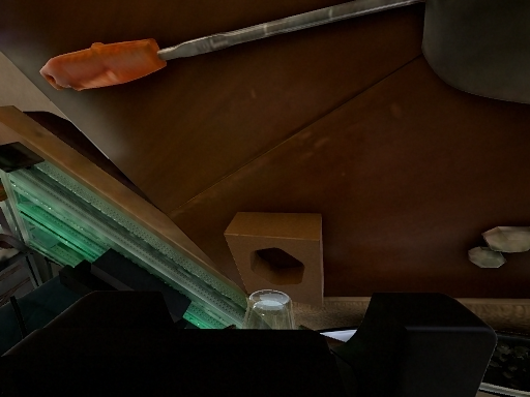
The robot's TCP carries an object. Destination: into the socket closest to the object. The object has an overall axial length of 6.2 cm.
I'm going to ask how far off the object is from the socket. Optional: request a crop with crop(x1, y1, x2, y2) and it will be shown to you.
crop(220, 230, 350, 360)
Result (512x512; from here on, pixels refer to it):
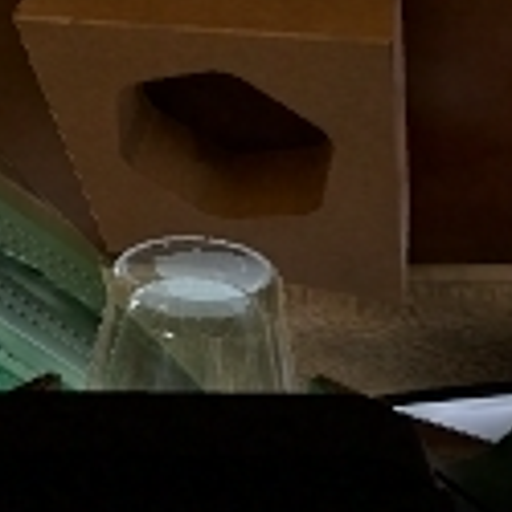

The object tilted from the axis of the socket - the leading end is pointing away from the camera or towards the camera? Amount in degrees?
Towards, 4 deg

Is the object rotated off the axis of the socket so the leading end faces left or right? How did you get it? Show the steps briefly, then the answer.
Leading end at [196, 271]
20 mm back along its center line: [192, 379]
If it were straight, that would be at [170, 371]
The difference has a component of 23.6 px right
At about 5.27 px/mm, that's 23.6 / 5.27 = 4.5 mm
Its back end leans asin(4.5 / 20) = 13° that way, so its leading end points left
So: Left

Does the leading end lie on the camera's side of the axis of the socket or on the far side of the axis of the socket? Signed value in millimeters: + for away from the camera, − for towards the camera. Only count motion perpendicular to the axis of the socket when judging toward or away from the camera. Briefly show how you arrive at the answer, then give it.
Leading end at [196, 271], socket at [219, 151]
Gap along the axis ≈ 6.7 mm
Pushed straight in, it lands at [204, 242]
Its miss has a component of 91.0 px away from the camera
Scale that way ≈ 2.65 px/mm
Offset = 91.0 / 2.65 = 34.3 mm
So: 34.3
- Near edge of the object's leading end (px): [207, 234]
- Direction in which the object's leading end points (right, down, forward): [0.06, -0.64, 0.77]
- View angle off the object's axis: 68 deg
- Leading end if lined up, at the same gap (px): [211, 181]
